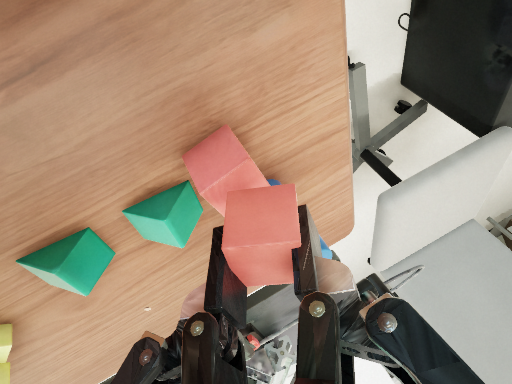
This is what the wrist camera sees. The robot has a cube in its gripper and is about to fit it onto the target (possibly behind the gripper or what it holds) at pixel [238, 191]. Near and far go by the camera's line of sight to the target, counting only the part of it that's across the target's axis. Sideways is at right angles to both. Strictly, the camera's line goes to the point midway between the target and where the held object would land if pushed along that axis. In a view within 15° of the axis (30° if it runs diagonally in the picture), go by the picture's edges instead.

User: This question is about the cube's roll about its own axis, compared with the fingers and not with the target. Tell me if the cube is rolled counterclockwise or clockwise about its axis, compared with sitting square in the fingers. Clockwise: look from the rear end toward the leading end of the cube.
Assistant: clockwise
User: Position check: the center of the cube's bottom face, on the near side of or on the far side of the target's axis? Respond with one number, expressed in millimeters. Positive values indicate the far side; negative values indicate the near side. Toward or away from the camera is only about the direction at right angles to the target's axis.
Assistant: -5.2
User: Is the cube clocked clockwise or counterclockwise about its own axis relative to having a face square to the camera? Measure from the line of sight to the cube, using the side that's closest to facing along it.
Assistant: counterclockwise
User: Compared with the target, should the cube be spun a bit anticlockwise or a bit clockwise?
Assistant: anticlockwise
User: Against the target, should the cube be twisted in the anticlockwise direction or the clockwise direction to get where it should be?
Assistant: anticlockwise
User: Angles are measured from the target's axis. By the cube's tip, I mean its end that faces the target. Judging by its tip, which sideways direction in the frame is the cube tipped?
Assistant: Right
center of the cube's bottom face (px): (265, 209)
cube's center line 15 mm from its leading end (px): (266, 237)
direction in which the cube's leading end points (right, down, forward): [0.00, -0.73, 0.69]
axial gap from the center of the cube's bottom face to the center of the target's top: 21.3 mm
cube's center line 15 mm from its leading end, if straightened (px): (281, 234)
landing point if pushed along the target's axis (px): (246, 178)
